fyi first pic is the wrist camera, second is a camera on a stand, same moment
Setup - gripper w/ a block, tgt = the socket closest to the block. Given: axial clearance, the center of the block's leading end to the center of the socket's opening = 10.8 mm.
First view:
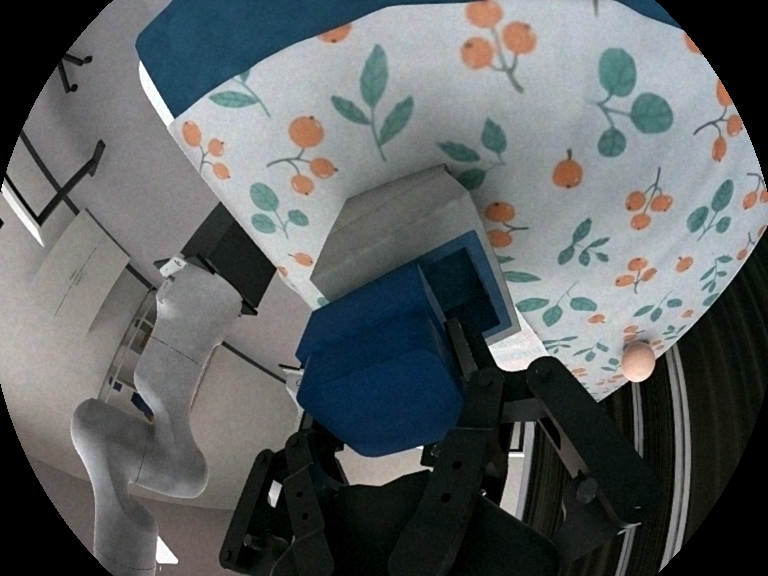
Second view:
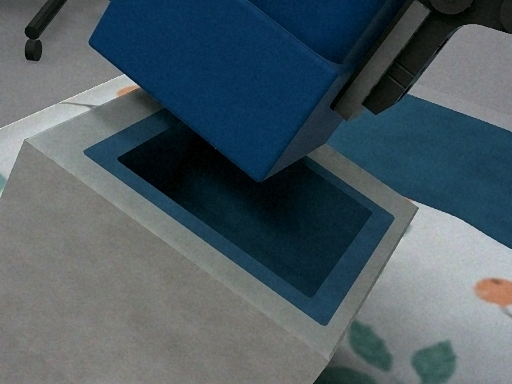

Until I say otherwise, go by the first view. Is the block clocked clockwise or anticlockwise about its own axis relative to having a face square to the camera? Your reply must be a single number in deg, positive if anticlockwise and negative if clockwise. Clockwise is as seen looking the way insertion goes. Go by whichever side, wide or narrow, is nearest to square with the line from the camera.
26.9
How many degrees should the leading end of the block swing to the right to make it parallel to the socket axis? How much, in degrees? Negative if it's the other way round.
0.9
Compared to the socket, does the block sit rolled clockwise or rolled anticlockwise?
clockwise
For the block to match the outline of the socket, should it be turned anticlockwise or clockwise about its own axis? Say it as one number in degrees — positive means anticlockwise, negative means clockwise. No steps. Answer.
2.7
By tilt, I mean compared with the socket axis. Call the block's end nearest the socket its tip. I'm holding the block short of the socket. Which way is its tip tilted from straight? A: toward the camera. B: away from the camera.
B
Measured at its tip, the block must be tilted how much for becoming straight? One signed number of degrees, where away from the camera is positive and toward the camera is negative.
-6.9°
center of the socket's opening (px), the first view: x=437, y=312
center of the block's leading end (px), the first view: x=389, y=330
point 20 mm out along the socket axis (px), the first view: x=443, y=336
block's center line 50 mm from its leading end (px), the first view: x=390, y=400
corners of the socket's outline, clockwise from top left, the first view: x=362, y=298, x=467, y=245, x=501, y=324, x=414, y=361
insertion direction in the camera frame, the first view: [0.00, -0.57, 0.82]
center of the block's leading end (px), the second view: x=215, y=99
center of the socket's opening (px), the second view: x=256, y=188
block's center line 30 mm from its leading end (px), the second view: x=269, y=18
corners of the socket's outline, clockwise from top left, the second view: x=115, y=158, x=214, y=102, x=373, y=212, x=311, y=299
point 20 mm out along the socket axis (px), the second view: x=288, y=135
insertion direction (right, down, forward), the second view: [-0.45, 0.75, 0.48]
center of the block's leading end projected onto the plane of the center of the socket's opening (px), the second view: x=200, y=127
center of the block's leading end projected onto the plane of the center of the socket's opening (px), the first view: x=388, y=318
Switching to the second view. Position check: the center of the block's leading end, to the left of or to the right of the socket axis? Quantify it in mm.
left, 24 mm
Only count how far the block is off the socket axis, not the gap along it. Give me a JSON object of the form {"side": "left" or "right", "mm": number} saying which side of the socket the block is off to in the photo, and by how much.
{"side": "left", "mm": 24}
